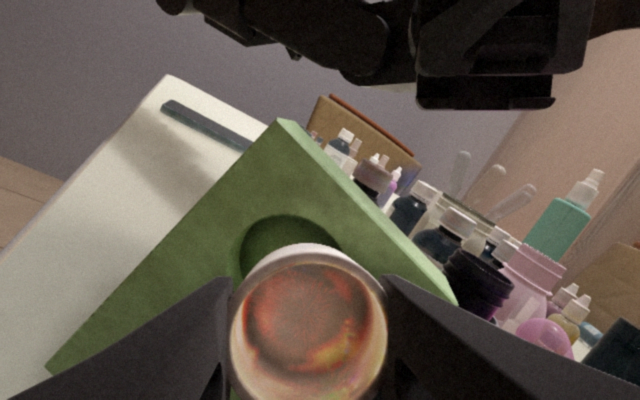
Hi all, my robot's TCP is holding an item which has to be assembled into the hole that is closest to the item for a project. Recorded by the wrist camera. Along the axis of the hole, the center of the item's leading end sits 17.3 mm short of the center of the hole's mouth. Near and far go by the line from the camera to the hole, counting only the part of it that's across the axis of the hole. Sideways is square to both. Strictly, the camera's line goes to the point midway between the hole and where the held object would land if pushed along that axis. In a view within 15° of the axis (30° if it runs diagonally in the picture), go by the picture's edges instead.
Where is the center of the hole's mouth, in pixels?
(285, 275)
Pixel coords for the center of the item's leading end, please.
(305, 309)
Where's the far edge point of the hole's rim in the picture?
(258, 325)
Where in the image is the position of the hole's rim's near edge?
(315, 222)
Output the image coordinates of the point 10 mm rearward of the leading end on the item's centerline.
(308, 328)
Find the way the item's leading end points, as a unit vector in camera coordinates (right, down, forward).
[-0.08, -0.05, 1.00]
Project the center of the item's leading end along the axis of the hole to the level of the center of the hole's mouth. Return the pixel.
(318, 280)
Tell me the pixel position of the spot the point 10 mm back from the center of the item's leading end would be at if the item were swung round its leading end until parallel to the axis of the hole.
(295, 333)
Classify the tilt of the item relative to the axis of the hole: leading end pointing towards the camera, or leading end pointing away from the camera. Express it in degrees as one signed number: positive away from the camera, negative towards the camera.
+12
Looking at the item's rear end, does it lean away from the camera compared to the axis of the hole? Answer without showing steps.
no
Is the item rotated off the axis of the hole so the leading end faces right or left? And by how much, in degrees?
9 deg left
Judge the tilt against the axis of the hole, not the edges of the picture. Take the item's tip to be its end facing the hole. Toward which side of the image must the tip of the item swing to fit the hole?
Right
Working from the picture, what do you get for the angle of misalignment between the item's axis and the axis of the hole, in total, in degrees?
14
